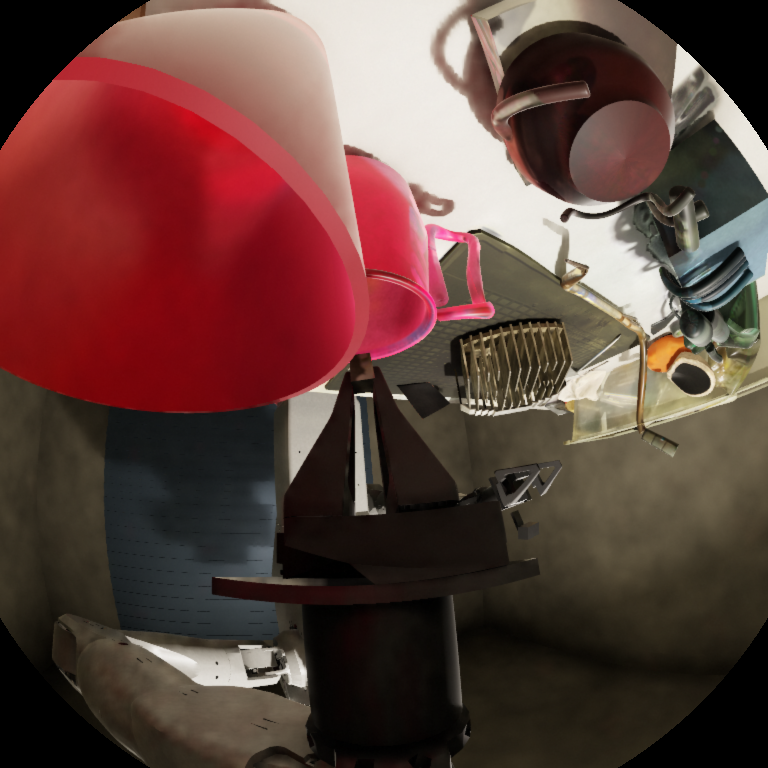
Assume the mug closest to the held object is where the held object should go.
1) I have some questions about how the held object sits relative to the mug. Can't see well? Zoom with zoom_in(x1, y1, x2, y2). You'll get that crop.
zoom_in(140, 140, 520, 520)
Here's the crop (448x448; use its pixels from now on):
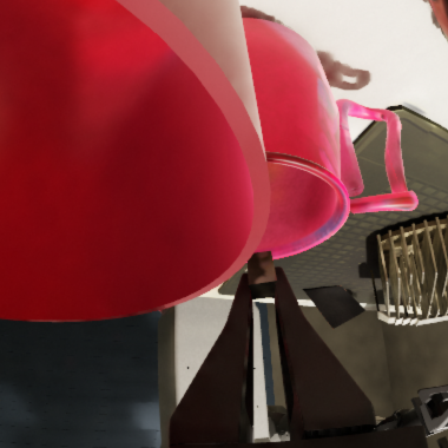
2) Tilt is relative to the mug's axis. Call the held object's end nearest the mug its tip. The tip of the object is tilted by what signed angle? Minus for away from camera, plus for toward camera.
-4.4°
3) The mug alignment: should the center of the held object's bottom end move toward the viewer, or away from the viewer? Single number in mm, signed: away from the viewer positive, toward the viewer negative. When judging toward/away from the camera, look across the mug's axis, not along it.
5.4
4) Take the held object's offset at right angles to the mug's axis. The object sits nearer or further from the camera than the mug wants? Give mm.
Nearer, 5.4 mm.
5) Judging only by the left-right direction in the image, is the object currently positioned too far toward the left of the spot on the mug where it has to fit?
No
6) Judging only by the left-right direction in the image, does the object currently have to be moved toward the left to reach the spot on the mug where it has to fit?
Yes
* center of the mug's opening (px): (246, 221)
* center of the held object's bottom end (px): (259, 261)
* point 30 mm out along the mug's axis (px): (249, 283)
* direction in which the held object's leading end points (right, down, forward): [-0.09, -0.92, 0.39]
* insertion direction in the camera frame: [-0.09, -0.94, 0.32]
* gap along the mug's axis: 22.4 mm
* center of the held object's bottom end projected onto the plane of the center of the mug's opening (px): (256, 214)
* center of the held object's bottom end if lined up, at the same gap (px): (248, 267)
